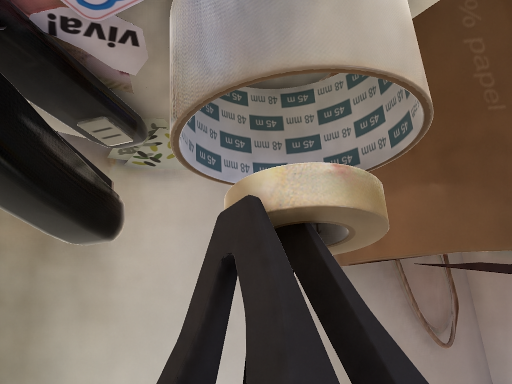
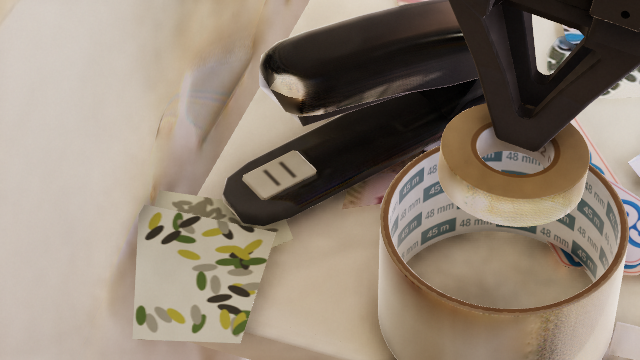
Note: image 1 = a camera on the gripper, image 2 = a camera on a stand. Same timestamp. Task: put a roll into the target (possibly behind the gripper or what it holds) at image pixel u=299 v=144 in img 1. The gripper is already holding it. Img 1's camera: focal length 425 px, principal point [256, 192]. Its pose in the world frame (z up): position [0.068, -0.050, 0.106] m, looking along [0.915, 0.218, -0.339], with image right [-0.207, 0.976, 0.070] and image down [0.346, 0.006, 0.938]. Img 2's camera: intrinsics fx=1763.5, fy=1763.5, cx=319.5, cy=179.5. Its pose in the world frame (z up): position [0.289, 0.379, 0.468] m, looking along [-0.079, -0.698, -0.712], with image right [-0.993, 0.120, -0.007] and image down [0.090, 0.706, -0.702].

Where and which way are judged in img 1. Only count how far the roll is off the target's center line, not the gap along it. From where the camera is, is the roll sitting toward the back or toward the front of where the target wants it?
front
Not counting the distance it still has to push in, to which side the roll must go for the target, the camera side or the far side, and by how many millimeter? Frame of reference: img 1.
To the far side, 1.6 mm.
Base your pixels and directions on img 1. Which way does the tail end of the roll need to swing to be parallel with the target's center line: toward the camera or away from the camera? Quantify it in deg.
4.4° away
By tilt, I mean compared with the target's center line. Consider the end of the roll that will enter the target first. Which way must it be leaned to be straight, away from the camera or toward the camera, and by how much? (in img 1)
Toward the camera, 4.4°
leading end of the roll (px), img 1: [302, 198]
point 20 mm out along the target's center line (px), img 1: [306, 204]
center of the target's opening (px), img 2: [504, 220]
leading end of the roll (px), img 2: [510, 177]
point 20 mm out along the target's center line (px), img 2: [508, 177]
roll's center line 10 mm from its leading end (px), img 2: [514, 153]
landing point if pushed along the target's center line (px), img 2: [506, 216]
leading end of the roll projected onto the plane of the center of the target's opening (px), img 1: [296, 143]
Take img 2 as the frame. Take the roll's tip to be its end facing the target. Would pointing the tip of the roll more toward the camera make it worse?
Yes
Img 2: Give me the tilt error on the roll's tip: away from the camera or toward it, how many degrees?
Toward the camera, 3.8°
